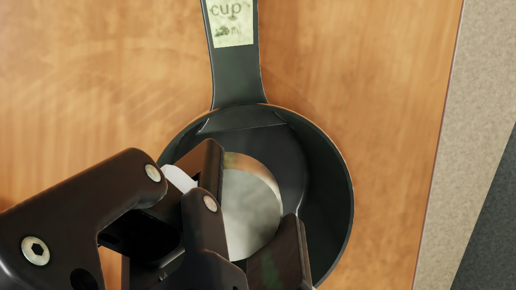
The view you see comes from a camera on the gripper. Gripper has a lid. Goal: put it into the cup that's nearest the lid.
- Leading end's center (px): (225, 201)
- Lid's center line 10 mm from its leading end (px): (226, 216)
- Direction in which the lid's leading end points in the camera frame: [-0.08, -0.43, 0.90]
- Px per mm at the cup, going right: 2.6
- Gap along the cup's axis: 18.2 mm
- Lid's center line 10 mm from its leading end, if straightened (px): (228, 213)
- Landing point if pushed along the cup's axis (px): (220, 181)
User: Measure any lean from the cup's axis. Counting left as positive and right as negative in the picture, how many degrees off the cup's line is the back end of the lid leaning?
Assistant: 5°
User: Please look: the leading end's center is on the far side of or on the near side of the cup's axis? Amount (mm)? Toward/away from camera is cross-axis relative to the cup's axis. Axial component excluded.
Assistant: 17.7 mm to the near side
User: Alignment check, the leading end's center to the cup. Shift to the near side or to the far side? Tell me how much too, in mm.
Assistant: 17.7 mm to the far side
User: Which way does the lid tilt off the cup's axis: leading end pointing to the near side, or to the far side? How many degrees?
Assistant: 6° to the near side
